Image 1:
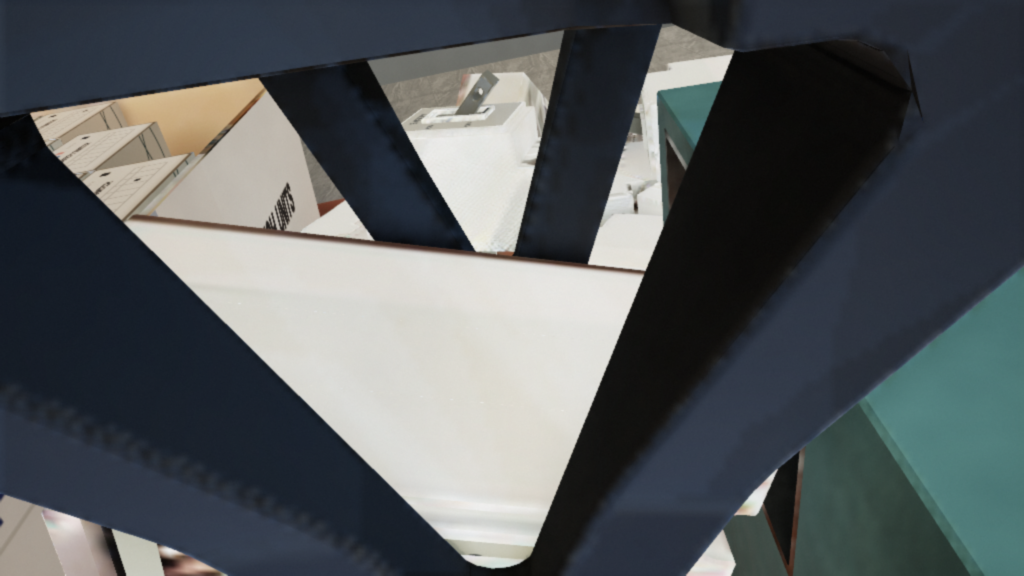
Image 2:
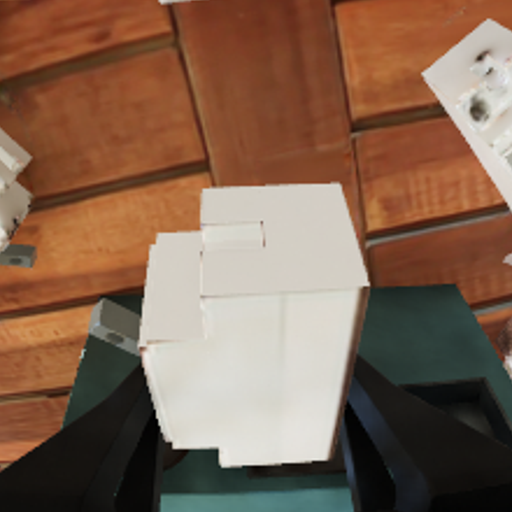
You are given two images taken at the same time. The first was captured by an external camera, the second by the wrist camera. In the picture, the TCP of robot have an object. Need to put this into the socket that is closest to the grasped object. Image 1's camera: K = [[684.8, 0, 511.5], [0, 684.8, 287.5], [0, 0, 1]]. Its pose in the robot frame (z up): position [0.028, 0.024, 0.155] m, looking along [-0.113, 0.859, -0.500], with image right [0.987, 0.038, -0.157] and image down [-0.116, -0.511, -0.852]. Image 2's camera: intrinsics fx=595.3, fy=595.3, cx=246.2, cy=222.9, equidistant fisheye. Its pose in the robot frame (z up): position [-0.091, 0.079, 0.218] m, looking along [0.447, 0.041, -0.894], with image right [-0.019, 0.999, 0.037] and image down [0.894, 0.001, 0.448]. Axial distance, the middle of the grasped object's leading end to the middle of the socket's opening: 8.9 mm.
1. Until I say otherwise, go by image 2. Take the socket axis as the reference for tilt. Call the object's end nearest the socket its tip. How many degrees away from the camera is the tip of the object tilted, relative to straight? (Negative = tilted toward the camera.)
16°
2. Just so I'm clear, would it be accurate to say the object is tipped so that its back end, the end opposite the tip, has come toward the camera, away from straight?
Yes
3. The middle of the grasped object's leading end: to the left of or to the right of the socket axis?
Left
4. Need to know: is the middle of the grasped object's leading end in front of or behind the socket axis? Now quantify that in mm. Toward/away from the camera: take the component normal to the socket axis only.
In front, 3 mm
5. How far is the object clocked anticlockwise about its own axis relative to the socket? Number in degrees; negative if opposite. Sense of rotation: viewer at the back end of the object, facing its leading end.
0
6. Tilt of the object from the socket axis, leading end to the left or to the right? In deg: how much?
0°
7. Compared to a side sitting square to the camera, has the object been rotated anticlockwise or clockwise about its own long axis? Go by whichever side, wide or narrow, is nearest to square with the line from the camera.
Anticlockwise
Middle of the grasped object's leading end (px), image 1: [713, 445]
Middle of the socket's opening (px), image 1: [758, 400]
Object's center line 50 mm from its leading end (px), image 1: [341, 416]
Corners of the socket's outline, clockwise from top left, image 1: [728, 244], [805, 378], [791, 574], [728, 413]
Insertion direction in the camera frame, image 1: [0.99, -0.13, -0.09]
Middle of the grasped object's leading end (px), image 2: [273, 416]
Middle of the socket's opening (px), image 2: [302, 430]
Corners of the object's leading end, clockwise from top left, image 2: [219, 374], [319, 368], [332, 461], [221, 468]
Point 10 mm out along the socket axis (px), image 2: [304, 409]
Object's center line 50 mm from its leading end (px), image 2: [275, 318]
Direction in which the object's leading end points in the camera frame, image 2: [0.03, 0.74, 0.68]
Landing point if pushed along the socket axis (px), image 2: [272, 435]
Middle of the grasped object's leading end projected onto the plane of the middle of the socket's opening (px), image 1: [780, 438]
